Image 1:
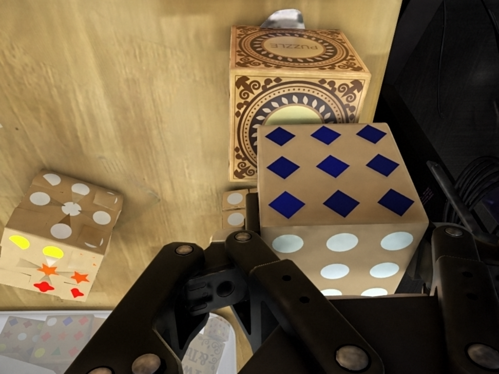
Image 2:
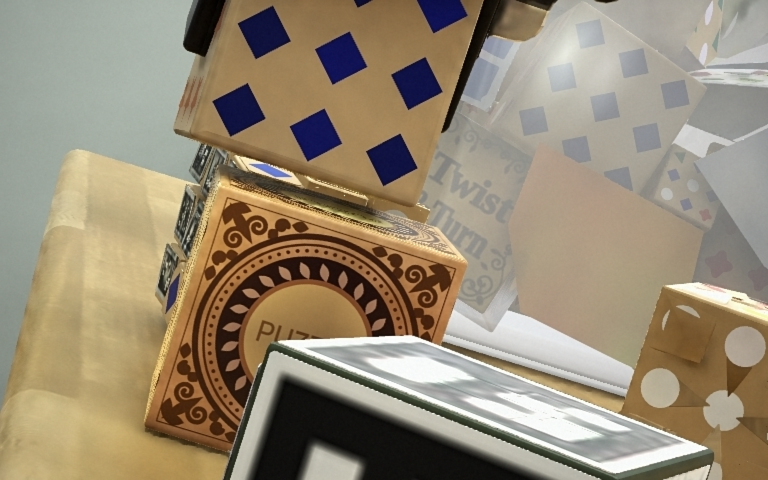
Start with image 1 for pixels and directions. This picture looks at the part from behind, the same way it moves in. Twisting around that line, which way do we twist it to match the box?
Clockwise.
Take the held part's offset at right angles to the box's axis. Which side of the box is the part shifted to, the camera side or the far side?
The far side, 20.4 mm.
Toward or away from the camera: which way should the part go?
Toward the camera
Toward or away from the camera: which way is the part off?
Away from the camera
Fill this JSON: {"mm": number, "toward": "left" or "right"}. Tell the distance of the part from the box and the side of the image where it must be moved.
{"mm": 6.4, "toward": "left"}
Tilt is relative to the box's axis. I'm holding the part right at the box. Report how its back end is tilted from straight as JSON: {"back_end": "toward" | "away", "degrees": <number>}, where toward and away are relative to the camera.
{"back_end": "away", "degrees": 5}
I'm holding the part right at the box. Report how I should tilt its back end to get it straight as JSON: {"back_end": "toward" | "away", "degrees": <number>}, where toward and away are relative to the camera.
{"back_end": "toward", "degrees": 5}
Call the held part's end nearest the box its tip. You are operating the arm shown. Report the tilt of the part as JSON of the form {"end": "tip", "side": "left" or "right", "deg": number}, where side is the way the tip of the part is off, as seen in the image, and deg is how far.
{"end": "tip", "side": "right", "deg": 2}
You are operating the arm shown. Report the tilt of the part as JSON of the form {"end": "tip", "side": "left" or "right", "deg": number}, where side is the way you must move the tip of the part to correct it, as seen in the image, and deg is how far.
{"end": "tip", "side": "left", "deg": 2}
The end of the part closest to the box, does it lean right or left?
It leans right.
